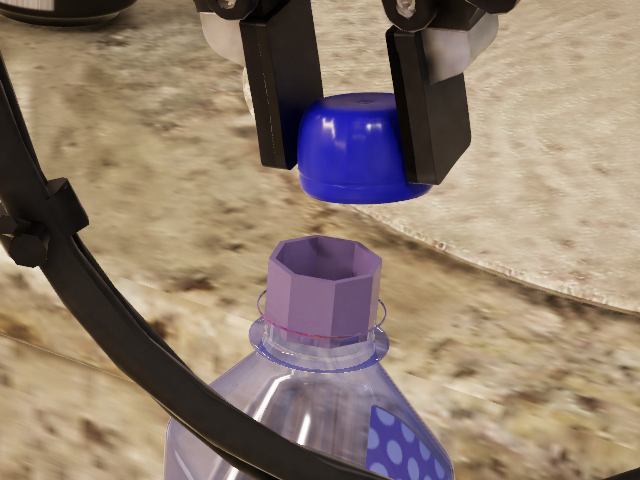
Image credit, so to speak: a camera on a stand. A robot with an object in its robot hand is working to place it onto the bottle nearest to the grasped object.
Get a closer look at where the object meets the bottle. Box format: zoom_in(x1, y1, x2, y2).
zoom_in(280, 40, 560, 320)
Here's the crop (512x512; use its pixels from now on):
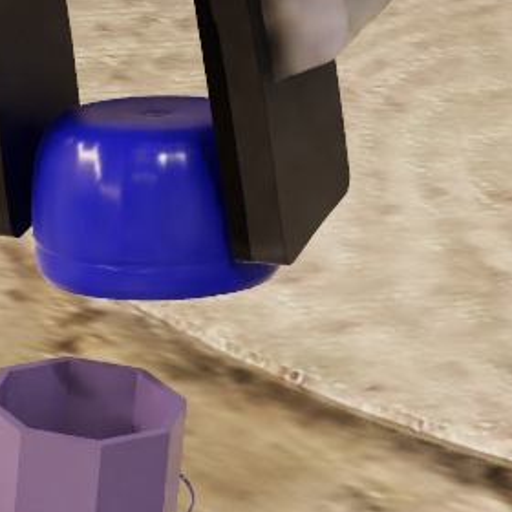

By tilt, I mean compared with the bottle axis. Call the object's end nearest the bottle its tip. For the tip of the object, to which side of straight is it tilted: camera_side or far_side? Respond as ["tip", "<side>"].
["tip", "camera_side"]

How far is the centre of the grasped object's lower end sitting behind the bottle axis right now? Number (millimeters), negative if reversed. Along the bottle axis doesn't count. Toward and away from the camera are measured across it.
+5.8

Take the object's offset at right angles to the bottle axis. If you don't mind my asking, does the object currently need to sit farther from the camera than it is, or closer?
closer

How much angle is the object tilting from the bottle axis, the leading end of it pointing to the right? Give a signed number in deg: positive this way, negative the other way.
+7

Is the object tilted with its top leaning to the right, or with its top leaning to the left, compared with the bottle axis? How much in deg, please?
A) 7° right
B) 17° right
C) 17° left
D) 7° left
D

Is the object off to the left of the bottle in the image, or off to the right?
It's off to the right.

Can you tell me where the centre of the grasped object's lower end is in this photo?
(160, 272)

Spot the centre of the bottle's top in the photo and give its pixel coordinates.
(84, 399)

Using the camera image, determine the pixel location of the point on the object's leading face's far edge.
(164, 244)

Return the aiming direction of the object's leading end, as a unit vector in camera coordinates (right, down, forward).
[0.03, 0.97, 0.26]

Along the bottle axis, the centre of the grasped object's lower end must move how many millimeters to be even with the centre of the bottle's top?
15.9 mm

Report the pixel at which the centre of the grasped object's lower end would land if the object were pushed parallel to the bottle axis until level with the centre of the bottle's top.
(149, 386)

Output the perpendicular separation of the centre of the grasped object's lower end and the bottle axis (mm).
10.0
